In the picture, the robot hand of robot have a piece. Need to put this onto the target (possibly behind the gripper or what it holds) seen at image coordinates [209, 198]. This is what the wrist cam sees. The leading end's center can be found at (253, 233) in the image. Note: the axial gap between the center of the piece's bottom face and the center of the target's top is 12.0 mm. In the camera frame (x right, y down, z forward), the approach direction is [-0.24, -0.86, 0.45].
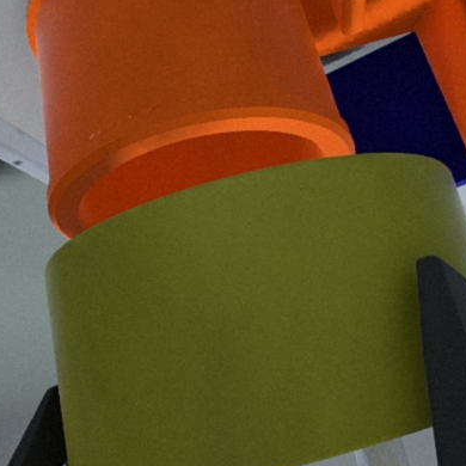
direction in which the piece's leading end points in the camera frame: [-0.24, -0.91, 0.33]
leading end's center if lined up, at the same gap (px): (219, 243)
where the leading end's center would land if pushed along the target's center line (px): (242, 188)
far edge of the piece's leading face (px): (257, 268)
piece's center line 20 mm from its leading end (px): (274, 318)

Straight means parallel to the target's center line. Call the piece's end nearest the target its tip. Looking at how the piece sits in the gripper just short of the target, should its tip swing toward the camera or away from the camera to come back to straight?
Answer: Its tip should swing 7.5° away from the camera.

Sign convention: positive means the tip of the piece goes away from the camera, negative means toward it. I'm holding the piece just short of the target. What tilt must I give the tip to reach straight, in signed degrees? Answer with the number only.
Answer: 7.5

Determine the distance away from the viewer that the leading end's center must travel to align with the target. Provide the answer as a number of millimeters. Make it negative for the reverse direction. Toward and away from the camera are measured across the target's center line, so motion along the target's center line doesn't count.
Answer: 0.9
